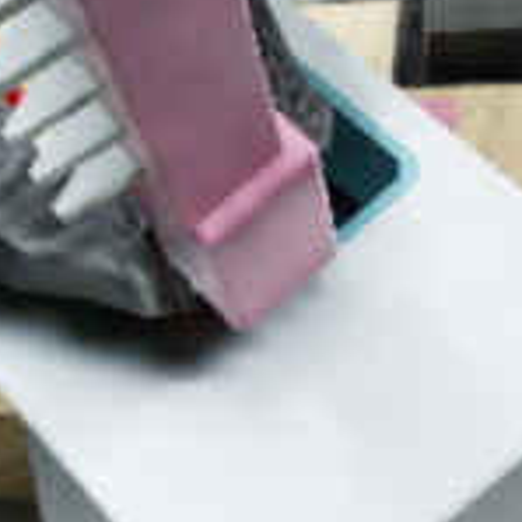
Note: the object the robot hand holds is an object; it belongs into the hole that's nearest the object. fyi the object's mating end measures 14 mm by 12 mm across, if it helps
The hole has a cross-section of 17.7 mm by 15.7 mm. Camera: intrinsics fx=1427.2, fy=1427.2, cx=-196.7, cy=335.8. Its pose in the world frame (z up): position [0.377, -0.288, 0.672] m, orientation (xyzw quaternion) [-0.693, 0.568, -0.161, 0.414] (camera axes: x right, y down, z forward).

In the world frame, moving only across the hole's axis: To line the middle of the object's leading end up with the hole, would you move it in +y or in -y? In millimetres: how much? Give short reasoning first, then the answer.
Move right ≈ 5.5 mm, along [0.26, -0.94, 0.21]
Move away from the camera ≈ 7.7 mm, along [0.81, 0.33, 0.48]
y: 5.5 × -0.94 + 7.7 × 0.33 = -2.6 mm
Final answer: -y, 2.6 mm

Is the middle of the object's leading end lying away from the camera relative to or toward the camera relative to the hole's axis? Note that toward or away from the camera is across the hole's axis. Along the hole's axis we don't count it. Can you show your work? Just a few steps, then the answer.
Leading end at x=243, y=246, hole at x=278, y=166
Gap along the axis ≈ 2.2 mm
Pushed straight in, it lands at x=246, y=254
Its miss has a component of 72.3 px toward the camera
Scale that way ≈ 9.41 px/mm
Offset = 72.3 / 9.41 = 7.7 mm
Final answer: Toward

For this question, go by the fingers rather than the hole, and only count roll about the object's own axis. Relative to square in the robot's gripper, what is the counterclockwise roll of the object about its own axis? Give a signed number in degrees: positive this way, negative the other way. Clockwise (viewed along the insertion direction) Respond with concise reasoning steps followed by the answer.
Across its leading end, its midline runs from x=194, y=287 to x=292, y=204
Square in the fingers, that would run from x=198, y=291 to x=288, y=201
So it's rolled about 5° clockwise
Final answer: -5

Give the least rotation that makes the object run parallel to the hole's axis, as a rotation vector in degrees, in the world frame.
[-1, 1, 0]

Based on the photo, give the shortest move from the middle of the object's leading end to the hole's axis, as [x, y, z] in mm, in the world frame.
[7.7, -2.6, 4.9]

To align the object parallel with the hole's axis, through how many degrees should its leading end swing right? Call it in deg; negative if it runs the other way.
1

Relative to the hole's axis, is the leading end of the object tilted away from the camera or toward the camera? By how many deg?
Away, 1 degree

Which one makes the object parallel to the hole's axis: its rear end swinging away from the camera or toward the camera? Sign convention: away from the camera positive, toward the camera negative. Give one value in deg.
1
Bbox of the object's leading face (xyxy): [147, 157, 345, 338]
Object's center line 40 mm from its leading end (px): x=169, y=51
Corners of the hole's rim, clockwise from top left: x=157, y=164, x=277, y=58, x=409, y=168, x=279, y=280
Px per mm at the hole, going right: 10.8
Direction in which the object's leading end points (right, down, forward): [0.40, 0.29, 0.87]
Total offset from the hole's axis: 9.5 mm
